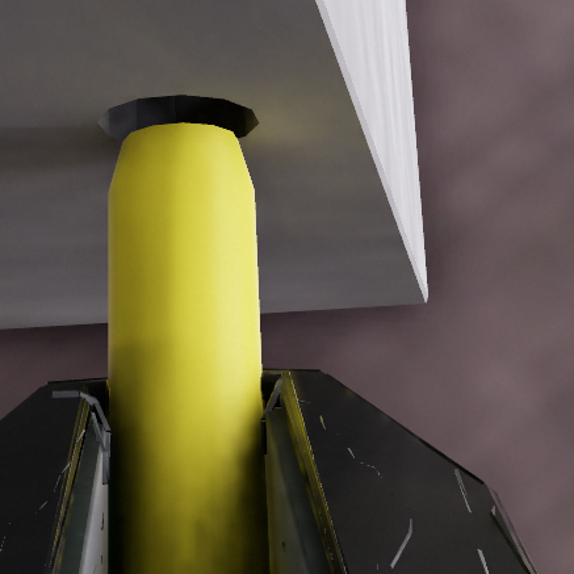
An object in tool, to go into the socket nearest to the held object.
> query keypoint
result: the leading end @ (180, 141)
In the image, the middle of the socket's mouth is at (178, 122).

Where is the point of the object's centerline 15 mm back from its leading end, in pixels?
(185, 408)
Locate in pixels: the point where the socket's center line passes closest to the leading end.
(178, 131)
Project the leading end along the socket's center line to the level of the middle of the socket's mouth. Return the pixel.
(180, 132)
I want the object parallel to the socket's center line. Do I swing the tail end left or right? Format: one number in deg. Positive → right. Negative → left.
-1
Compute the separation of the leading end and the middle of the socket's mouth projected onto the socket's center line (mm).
0.5
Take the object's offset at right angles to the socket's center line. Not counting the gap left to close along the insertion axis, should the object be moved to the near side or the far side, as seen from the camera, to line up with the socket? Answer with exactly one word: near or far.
near
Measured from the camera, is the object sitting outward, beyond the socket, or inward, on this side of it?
Outward
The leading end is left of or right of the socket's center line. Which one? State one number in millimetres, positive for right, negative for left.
0.1
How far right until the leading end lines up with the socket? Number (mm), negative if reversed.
-0.1
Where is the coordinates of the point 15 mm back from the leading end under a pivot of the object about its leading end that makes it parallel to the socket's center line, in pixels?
(182, 407)
